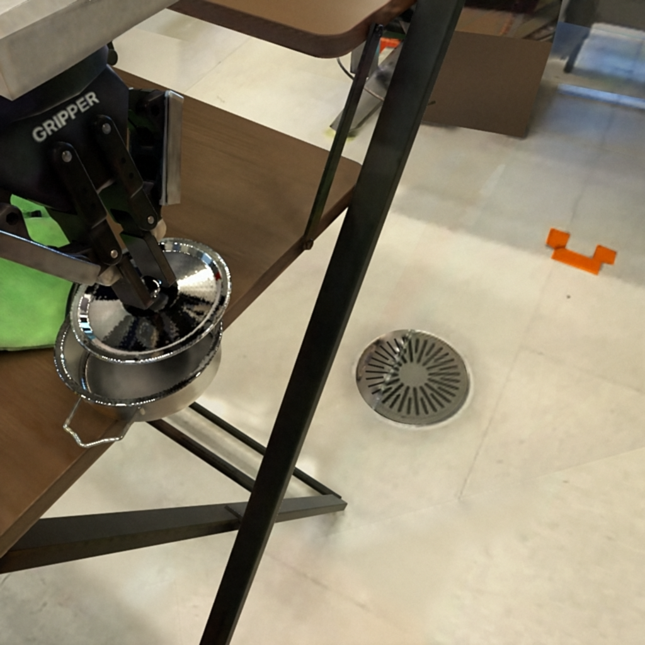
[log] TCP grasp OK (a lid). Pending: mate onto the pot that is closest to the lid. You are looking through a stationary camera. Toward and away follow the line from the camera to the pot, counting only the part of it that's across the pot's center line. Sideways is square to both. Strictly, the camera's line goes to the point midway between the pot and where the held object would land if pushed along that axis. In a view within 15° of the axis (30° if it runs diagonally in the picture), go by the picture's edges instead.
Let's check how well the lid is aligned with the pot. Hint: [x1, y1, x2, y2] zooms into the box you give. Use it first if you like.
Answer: [0, 100, 400, 500]
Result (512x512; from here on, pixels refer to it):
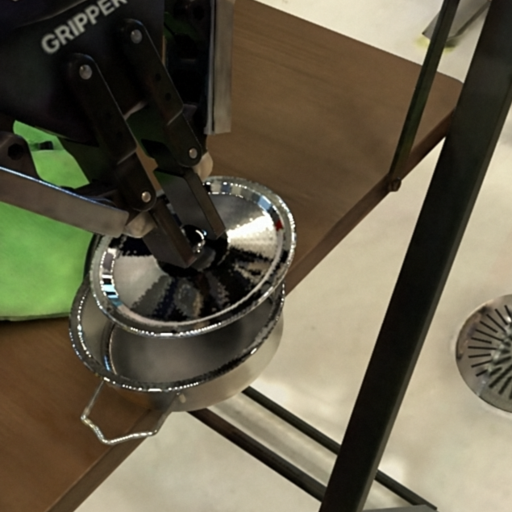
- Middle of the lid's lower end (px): (195, 254)
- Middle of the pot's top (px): (178, 298)
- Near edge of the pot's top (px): (210, 380)
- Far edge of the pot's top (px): (150, 228)
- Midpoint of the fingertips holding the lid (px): (192, 244)
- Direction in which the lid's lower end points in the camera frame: [0.10, 0.60, 0.79]
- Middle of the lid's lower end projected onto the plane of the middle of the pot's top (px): (197, 261)

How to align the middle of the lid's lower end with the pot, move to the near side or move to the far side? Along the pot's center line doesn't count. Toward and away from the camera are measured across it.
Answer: Near side

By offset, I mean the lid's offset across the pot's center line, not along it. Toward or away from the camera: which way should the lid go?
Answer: Toward the camera

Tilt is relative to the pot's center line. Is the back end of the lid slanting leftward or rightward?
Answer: It slants leftward.
